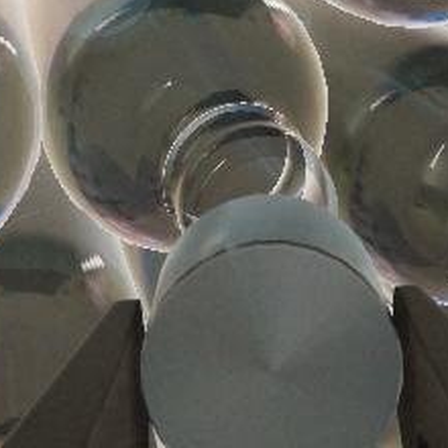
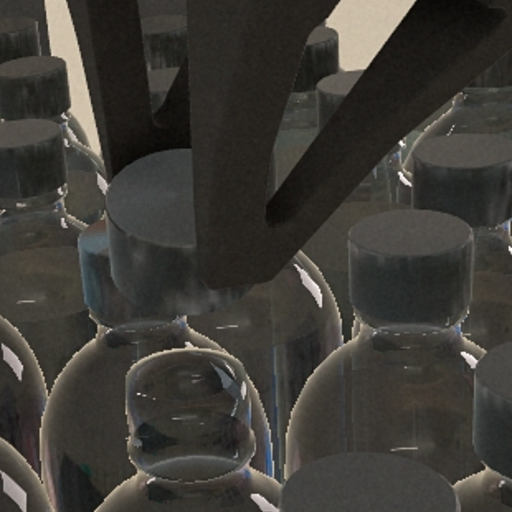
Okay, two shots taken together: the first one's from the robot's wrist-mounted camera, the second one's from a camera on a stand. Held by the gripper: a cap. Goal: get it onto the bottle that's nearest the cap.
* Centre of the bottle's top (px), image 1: [266, 217]
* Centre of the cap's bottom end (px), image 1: [268, 305]
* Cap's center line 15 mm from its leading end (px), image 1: [271, 364]
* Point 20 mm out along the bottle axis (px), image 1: [309, 278]
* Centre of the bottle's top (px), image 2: [185, 375]
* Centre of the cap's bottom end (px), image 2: [185, 263]
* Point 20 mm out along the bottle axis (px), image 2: [177, 287]
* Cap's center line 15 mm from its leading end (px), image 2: [182, 202]
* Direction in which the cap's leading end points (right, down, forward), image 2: [0.15, 0.73, 0.66]
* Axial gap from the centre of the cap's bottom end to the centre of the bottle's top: 29 mm
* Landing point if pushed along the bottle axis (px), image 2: [196, 397]
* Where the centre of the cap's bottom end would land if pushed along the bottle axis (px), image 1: [211, 208]
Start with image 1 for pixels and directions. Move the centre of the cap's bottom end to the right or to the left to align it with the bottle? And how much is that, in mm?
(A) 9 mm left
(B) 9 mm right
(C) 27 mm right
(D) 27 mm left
B
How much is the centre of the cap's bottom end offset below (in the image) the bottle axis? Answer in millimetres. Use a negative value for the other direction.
-3
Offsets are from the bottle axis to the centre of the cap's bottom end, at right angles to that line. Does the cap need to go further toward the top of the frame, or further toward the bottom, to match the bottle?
Further toward the bottom
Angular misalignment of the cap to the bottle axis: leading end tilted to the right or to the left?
Right
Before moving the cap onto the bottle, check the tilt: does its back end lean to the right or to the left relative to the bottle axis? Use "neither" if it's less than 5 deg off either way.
Left
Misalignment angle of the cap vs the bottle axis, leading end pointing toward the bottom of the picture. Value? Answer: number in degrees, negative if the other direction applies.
+7
